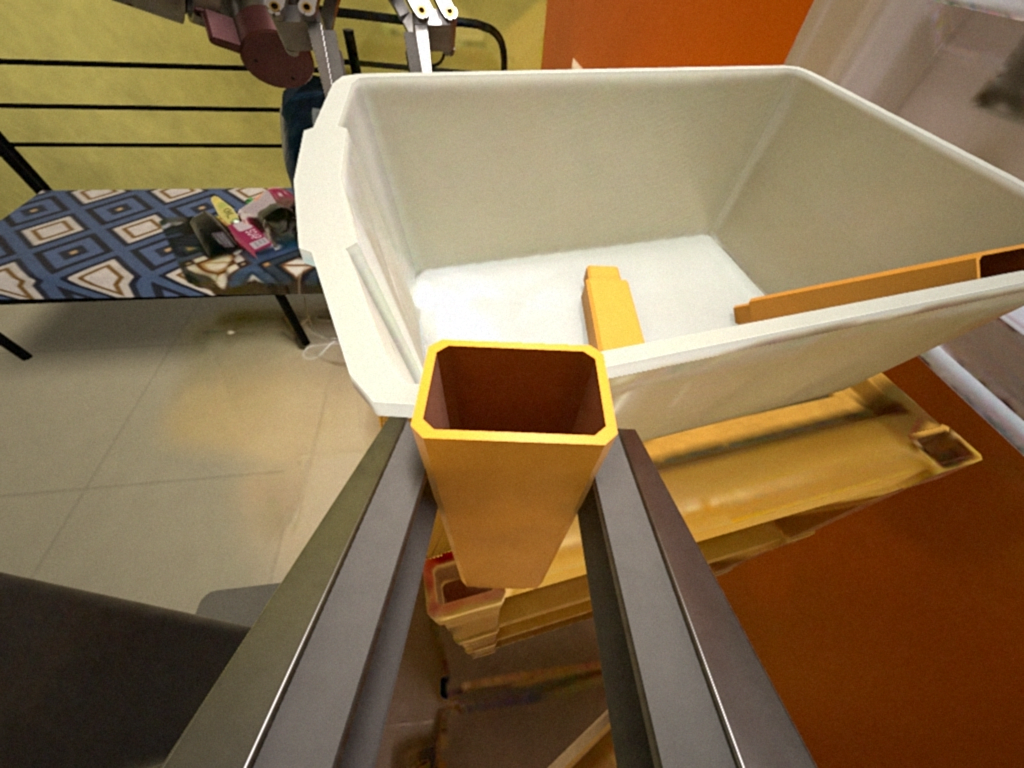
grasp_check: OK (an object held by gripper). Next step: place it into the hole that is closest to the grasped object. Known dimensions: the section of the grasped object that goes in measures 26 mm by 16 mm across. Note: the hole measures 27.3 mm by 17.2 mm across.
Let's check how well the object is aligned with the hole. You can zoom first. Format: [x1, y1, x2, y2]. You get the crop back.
[410, 450, 660, 700]
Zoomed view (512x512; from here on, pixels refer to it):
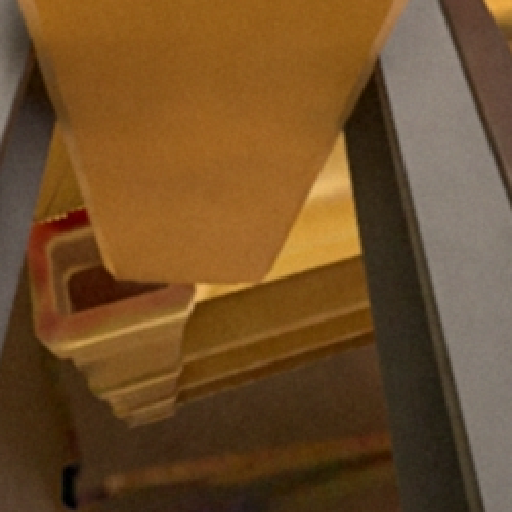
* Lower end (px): (188, 244)
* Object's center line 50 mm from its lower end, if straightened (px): (195, 180)
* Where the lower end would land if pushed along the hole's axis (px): (188, 246)

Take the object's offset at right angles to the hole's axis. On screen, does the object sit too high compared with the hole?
Yes

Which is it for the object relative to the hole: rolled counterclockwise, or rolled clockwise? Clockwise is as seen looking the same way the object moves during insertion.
Clockwise

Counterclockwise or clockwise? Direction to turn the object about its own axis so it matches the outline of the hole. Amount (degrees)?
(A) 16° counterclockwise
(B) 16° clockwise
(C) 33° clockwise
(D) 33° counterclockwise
A
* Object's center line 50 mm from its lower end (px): (192, 180)
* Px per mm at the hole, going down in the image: 4.8
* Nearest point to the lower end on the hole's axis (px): (108, 259)
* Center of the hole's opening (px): (109, 261)

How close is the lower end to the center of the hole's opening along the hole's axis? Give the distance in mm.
Can't tell exactly from nearly end-on: roughly 0 to 19 mm. A side view would help.
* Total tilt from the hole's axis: 1°
